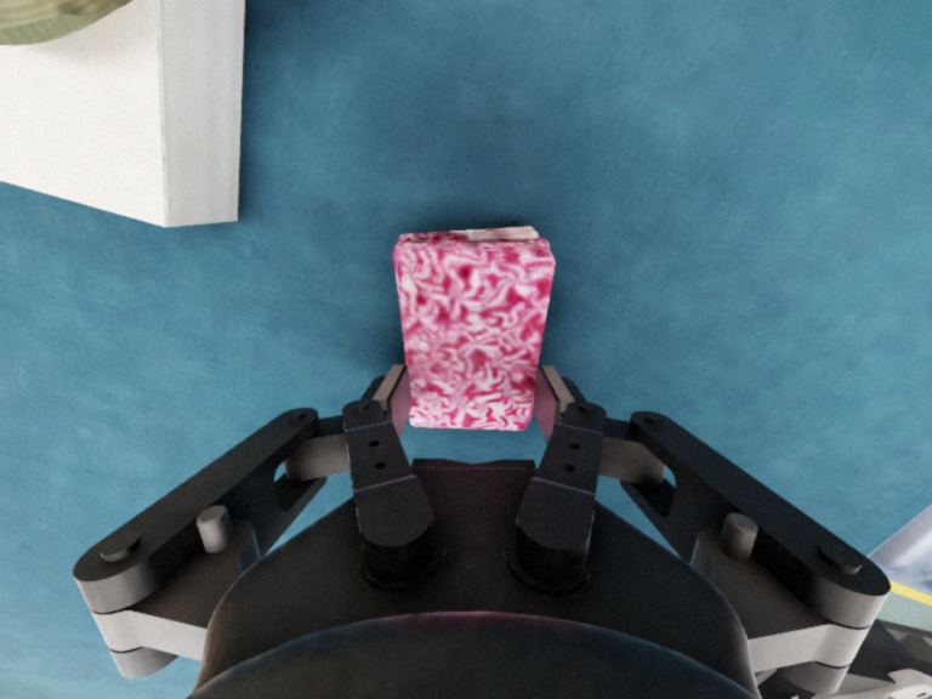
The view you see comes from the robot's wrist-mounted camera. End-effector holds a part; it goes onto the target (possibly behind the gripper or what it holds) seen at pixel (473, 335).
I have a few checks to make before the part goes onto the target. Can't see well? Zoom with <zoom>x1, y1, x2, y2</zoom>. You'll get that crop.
<zoom>320, 200, 630, 510</zoom>
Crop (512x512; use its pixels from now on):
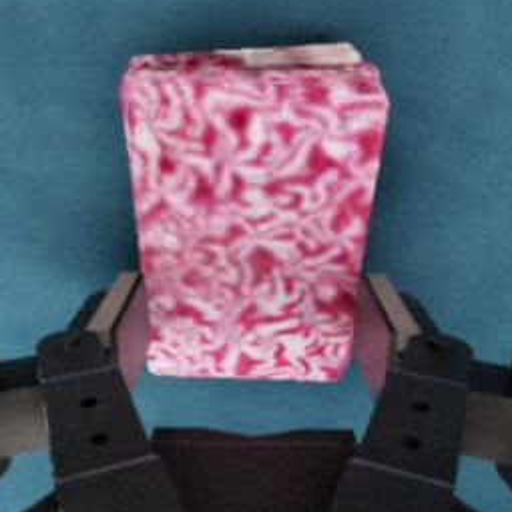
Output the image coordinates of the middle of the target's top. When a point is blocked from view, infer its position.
(252, 224)
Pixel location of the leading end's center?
(252, 236)
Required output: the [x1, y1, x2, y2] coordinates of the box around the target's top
[129, 53, 368, 360]
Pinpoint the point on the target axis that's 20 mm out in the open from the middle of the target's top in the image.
(254, 254)
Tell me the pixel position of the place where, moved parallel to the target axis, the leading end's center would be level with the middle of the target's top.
(251, 225)
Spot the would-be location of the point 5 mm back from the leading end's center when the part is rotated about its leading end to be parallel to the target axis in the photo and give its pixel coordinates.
(252, 244)
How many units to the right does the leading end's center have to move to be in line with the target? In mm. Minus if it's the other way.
0
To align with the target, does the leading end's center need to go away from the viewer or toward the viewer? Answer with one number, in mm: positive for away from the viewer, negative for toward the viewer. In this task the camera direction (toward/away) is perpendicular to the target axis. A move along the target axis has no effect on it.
0
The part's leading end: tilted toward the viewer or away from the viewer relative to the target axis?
toward
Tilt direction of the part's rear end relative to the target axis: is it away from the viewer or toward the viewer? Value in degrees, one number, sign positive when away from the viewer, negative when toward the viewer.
9
